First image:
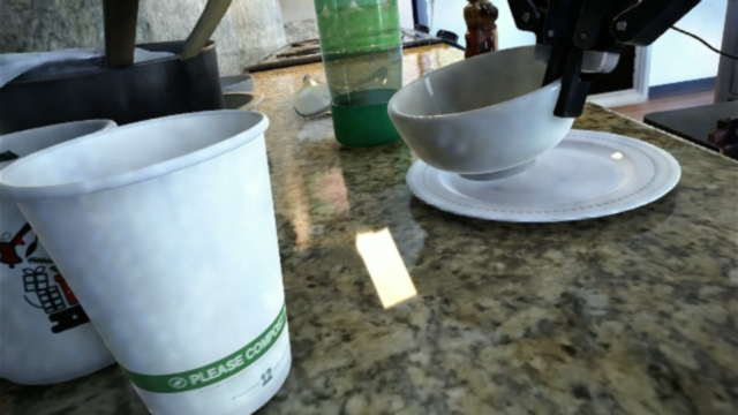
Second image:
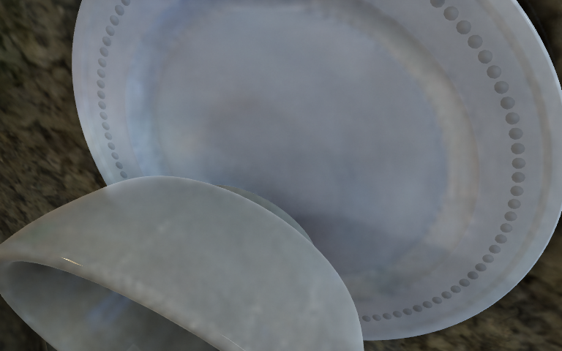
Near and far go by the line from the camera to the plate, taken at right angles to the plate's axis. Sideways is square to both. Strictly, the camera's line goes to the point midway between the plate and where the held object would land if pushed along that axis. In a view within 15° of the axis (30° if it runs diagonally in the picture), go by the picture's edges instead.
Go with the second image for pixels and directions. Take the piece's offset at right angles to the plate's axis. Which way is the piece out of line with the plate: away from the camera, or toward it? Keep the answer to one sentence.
It is out of line away from the camera.
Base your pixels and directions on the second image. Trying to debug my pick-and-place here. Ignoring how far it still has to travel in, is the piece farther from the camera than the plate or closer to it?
Farther
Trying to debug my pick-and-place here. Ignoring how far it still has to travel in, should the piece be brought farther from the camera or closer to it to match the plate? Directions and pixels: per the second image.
Closer
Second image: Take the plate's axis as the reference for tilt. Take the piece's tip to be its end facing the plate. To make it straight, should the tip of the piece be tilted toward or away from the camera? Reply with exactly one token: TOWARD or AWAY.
AWAY
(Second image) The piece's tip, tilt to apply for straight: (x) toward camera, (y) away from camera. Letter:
y
